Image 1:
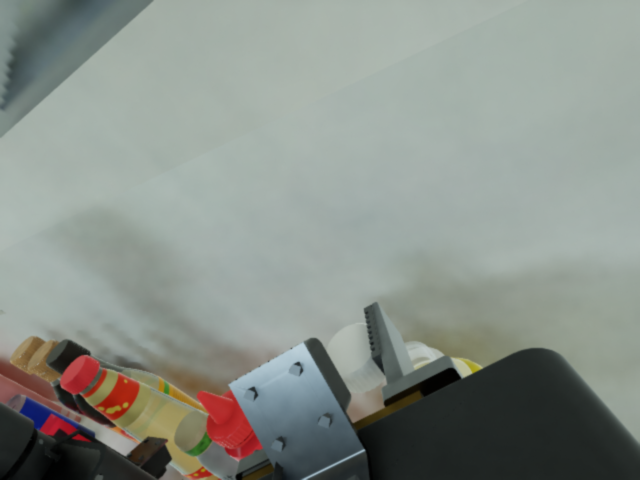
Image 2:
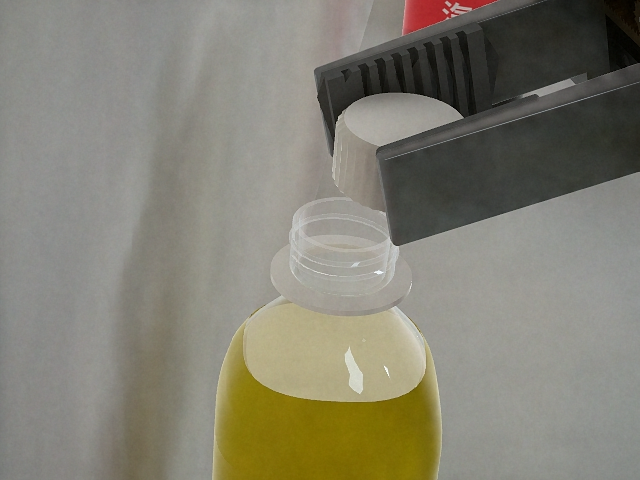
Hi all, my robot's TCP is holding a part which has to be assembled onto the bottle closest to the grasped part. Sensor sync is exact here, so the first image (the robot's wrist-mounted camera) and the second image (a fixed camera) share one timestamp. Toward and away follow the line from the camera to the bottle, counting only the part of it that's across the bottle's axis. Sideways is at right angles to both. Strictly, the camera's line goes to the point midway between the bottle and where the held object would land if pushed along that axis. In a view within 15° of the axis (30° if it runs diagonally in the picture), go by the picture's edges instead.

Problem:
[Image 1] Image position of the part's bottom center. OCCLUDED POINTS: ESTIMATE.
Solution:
[365, 364]

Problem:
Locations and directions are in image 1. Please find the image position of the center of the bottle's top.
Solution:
[409, 362]

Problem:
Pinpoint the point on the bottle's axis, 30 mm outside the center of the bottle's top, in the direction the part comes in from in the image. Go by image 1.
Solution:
[382, 330]

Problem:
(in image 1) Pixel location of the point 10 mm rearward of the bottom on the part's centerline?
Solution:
[355, 353]

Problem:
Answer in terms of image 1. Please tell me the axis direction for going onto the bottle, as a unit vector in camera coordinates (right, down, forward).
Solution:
[0.53, 0.66, 0.53]

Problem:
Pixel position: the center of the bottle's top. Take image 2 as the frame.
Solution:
[345, 224]

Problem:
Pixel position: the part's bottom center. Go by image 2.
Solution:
[399, 180]

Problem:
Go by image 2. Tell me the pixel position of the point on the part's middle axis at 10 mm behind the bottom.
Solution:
[402, 142]

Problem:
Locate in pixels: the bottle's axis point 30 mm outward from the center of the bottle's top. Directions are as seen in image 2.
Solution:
[356, 111]

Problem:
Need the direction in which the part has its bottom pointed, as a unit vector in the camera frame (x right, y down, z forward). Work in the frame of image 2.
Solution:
[-0.06, 0.85, 0.52]

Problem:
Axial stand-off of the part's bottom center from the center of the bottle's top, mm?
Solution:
20 mm

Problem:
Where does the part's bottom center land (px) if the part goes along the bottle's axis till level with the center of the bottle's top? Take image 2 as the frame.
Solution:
[391, 257]

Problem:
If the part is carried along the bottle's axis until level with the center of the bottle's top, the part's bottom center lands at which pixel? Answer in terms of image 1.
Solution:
[384, 384]

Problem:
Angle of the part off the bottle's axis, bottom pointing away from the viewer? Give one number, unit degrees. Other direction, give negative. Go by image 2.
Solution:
0

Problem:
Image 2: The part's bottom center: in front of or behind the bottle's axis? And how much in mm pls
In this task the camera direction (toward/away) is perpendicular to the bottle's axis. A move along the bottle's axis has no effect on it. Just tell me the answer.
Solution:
13 mm in front
